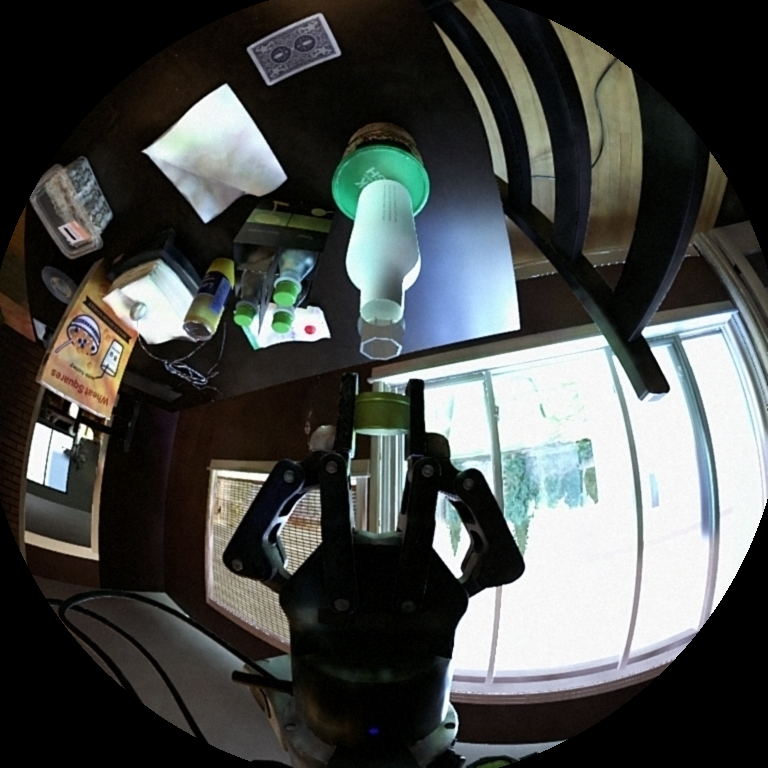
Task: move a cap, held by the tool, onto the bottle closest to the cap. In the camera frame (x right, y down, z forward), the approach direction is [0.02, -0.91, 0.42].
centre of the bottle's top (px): (380, 349)
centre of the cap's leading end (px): (382, 399)
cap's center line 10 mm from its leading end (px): (381, 419)
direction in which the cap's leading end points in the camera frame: [0.03, -0.96, 0.28]
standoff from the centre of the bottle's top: 0.0268 m
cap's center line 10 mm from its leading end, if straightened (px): (381, 419)
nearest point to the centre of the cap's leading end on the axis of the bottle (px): (379, 397)
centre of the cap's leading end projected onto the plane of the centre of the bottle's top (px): (383, 350)
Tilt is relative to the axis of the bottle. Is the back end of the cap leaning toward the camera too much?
No
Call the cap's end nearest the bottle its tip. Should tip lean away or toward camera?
away
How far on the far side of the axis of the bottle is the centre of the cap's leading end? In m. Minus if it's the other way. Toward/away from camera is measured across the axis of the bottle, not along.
0.0014
